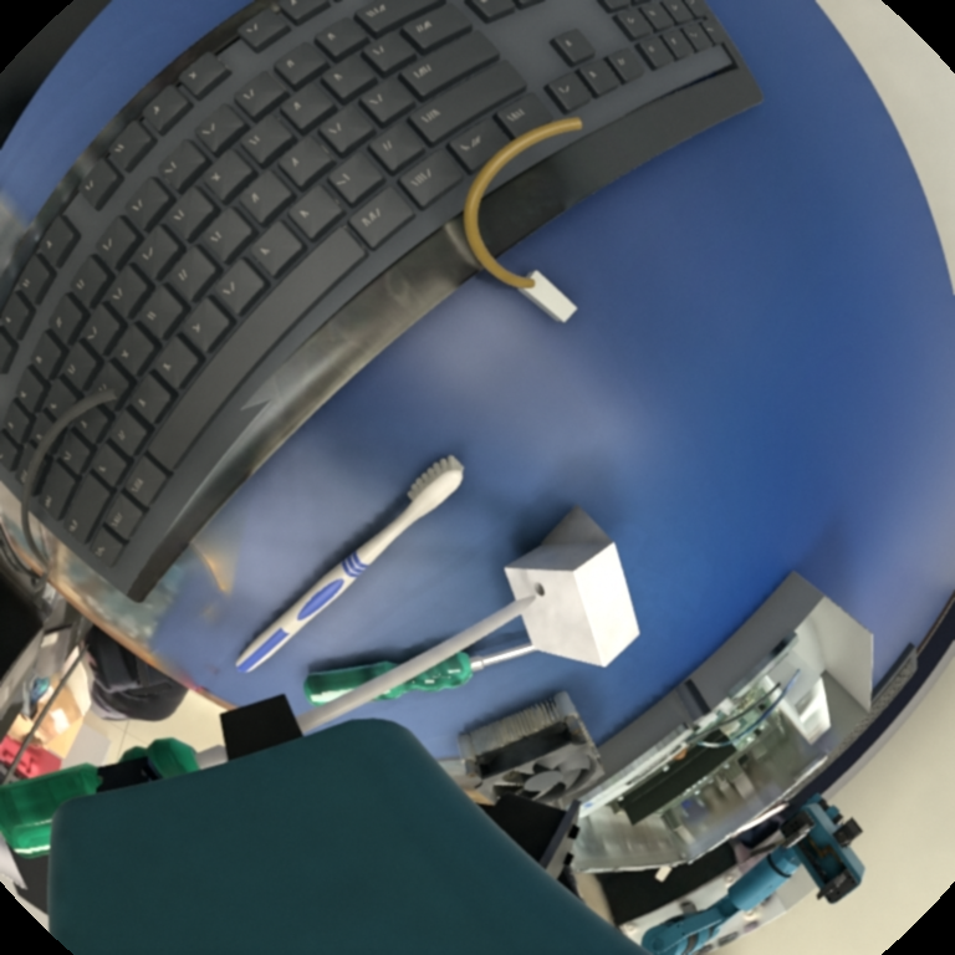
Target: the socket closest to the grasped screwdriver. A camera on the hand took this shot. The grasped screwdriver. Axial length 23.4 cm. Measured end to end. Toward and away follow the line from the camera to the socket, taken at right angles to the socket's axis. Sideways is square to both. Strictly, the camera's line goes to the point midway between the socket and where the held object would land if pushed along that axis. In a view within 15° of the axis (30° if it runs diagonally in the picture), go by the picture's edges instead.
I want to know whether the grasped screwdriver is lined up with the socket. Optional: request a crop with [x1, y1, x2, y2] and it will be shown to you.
[460, 530, 590, 660]
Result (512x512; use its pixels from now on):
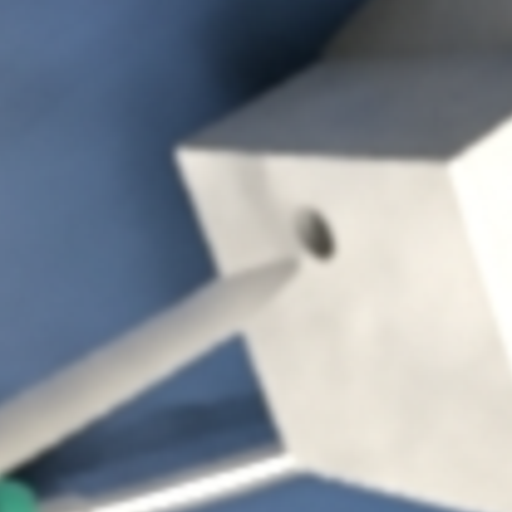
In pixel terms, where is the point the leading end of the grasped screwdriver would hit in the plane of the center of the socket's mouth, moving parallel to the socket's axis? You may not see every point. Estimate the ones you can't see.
[302, 258]
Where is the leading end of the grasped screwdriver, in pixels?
[295, 263]
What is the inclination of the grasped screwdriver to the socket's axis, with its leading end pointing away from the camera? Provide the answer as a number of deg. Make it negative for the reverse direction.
7
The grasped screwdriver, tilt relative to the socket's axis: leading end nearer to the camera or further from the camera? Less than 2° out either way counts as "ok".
Further
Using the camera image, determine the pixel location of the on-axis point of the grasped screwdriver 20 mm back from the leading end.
[172, 338]
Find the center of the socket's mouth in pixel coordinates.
[314, 233]
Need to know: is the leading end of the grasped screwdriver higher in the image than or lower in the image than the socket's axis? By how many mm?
1.8 mm lower
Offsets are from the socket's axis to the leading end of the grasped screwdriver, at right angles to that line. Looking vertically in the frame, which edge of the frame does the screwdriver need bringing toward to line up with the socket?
The top edge
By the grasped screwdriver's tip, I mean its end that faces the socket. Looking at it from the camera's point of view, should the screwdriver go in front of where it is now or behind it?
front
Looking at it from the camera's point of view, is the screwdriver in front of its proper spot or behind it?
behind
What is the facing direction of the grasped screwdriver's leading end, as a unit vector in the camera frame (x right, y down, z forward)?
[0.74, -0.24, 0.63]
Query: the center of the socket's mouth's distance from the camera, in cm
19.5 cm
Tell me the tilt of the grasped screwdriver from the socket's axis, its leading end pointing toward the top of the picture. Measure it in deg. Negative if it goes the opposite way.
-1
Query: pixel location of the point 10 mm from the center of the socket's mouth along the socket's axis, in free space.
[250, 274]
